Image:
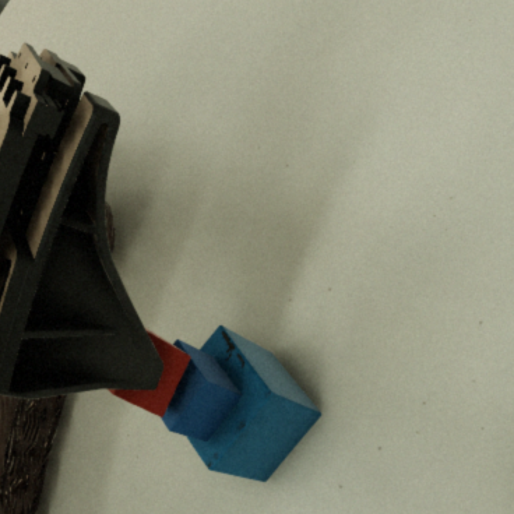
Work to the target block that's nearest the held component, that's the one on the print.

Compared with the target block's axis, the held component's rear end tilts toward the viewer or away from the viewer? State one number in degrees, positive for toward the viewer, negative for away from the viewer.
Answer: -9
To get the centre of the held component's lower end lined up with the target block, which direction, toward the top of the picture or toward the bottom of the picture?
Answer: down
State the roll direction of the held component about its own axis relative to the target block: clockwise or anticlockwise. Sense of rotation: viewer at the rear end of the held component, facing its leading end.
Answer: anticlockwise
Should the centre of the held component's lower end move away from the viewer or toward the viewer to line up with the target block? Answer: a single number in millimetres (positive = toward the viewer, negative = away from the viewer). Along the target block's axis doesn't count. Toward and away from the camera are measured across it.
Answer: 3.1
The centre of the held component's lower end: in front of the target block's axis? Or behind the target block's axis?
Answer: behind
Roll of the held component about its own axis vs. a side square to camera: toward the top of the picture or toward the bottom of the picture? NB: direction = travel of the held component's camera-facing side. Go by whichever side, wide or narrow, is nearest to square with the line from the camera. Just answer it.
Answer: down
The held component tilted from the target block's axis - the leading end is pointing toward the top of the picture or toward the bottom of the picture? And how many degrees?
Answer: 4° down
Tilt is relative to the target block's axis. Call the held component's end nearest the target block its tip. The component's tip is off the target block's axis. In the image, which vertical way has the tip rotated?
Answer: Down
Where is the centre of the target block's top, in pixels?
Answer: (172, 384)
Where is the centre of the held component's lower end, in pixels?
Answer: (161, 376)
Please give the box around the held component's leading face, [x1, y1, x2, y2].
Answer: [133, 336, 192, 418]
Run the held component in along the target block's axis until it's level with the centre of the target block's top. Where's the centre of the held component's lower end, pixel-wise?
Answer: (168, 379)
